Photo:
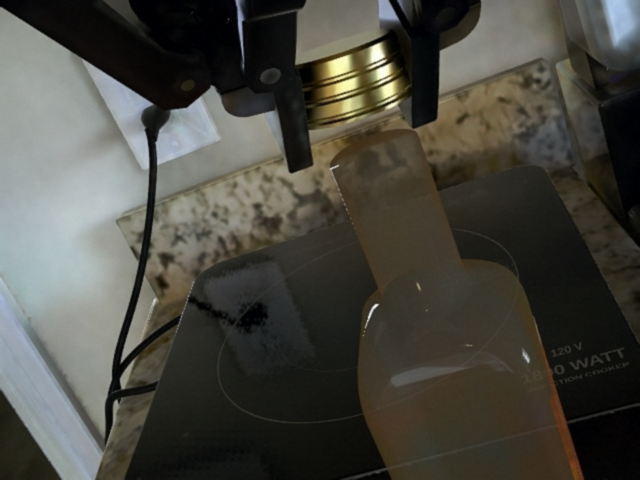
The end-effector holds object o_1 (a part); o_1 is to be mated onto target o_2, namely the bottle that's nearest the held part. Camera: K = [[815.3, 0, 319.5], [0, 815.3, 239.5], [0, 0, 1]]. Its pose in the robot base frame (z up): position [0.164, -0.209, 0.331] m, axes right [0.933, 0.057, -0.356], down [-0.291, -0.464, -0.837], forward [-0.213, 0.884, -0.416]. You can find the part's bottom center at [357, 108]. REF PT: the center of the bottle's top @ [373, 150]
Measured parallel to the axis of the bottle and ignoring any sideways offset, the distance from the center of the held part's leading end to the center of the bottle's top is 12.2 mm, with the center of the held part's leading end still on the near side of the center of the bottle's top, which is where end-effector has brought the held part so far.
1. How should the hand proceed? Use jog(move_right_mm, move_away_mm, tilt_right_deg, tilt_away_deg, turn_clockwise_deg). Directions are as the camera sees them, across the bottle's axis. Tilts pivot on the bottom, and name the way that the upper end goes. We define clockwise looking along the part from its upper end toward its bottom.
jog(0.3, -0.3, -3, -7, 0)
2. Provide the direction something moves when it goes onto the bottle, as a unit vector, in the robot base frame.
[0.00, 0.00, -1.00]
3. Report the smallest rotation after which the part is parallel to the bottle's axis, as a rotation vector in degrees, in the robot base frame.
[7, -2, 0]
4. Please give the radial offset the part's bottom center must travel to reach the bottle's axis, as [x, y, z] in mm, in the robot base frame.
[0.3, -0.3, 0.0]
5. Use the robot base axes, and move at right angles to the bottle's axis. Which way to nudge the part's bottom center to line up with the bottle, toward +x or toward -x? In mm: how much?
+x, 0.3 mm
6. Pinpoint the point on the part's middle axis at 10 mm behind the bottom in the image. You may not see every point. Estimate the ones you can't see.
[345, 71]
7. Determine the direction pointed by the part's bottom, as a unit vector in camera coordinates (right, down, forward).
[0.31, 0.90, 0.32]
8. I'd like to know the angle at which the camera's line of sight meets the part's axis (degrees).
79°
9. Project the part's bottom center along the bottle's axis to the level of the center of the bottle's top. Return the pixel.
[372, 150]
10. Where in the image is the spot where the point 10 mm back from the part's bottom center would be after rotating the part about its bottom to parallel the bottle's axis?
[343, 73]
